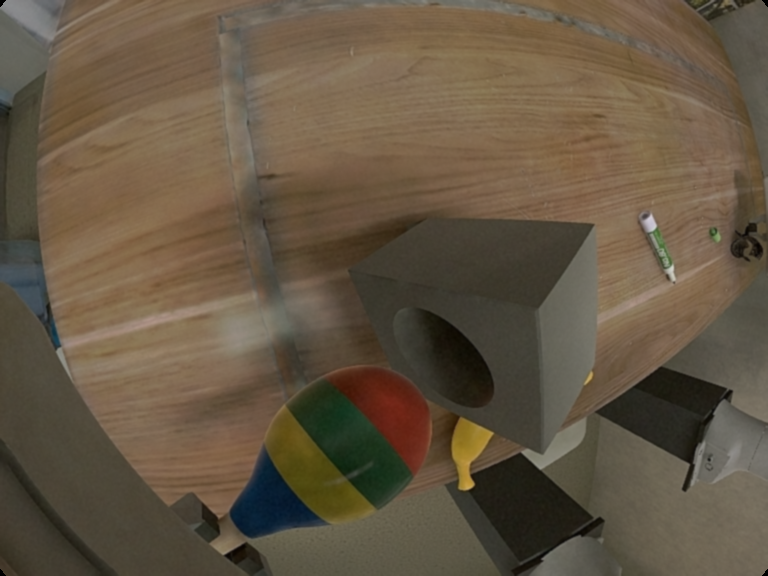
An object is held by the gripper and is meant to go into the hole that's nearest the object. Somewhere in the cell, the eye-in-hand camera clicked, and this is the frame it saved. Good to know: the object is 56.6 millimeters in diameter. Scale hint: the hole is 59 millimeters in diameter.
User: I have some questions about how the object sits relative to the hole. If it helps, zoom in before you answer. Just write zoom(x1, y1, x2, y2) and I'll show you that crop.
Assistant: zoom(110, 106, 580, 576)
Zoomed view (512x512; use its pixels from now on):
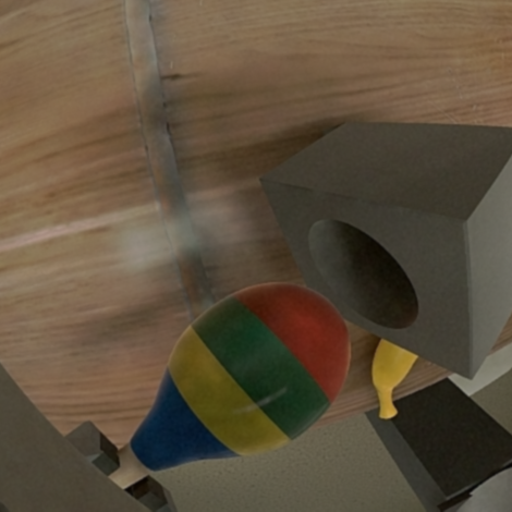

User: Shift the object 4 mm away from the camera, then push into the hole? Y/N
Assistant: No. Swing the object's rear end 5° toward the camera, pivoting on its leading end. Then make that move, and guide it straight in.

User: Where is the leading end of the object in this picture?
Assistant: (330, 305)

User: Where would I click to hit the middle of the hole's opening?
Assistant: (359, 278)

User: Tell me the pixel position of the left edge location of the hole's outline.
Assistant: (310, 229)

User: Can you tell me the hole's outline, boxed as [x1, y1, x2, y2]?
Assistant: [308, 219, 418, 328]

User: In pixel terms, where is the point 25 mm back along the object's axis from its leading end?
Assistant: (282, 348)

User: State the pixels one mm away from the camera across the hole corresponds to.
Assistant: 1.1

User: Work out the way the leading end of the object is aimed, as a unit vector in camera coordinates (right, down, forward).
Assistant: [0.73, -0.55, 0.40]

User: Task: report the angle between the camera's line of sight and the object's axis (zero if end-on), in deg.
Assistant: 74

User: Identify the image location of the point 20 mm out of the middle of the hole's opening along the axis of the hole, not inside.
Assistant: (326, 309)

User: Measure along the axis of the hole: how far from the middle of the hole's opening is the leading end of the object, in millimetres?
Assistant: 19 mm

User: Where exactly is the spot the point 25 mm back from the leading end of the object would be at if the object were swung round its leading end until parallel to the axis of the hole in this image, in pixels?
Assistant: (283, 349)

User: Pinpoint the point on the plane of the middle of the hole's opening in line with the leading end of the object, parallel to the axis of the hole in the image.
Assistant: (362, 275)
